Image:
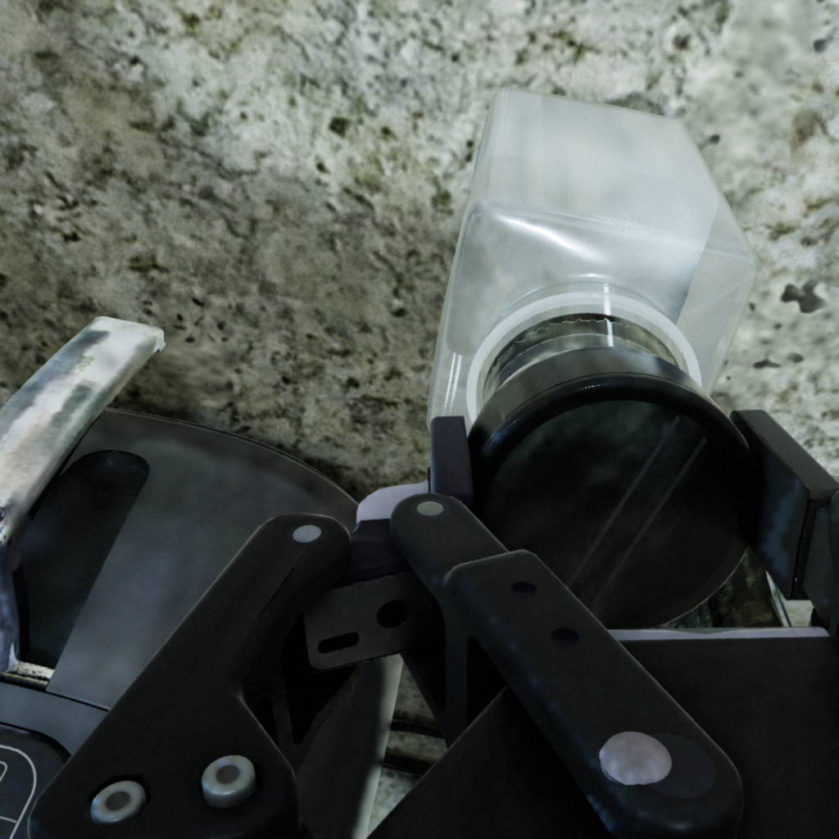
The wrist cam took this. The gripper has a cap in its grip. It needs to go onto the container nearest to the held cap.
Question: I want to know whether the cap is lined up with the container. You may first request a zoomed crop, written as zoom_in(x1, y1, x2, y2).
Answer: zoom_in(350, 280, 770, 700)
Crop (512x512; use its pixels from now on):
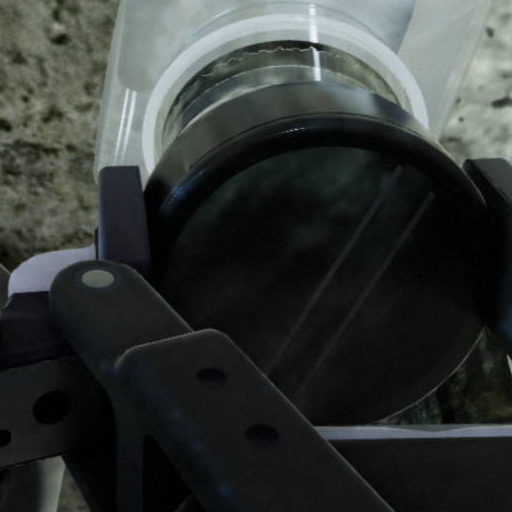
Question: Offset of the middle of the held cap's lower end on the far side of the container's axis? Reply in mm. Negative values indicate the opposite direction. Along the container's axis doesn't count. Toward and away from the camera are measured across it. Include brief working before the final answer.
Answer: Leading end at (296, 234), container at (285, 190)
Gap along the axis ≈ 16.6 mm
Pushed straight on, it lands at (291, 178)
Its miss has a component of 12.1 px nearer to the camera
Scale that way ≈ 4.43 px/mm
Offset = 12.1 / 4.43 = 2.7 mm
=> -2.7
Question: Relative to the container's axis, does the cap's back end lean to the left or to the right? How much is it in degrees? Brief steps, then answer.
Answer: Leading end at (296, 234)
10 mm back along its center line: (307, 261)
If it were straight, that would be at (299, 272)
The difference has a component of 8.9 px to the right
At about 6.35 px/mm, that's 8.9 / 6.35 = 1.4 mm
Its back end leans asin(1.4 / 10) = 8° that way, so its leading end points to the left
=> Right, 8°
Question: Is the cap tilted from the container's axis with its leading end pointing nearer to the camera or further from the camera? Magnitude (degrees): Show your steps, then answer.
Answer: If it were straight, the cap would be seen about 38° from end-on
It's seen about 28° from end-on
Its back end leans 38 - 28 = 10° nearer to the camera, so its leading end points further from the camera
=> Further, 10°
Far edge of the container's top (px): (293, 290)
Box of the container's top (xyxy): [155, 76, 422, 289]
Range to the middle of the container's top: 18.5 cm
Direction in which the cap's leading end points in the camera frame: [0.02, -0.38, 0.92]
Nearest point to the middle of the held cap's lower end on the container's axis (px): (289, 247)
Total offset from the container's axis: 3.0 mm
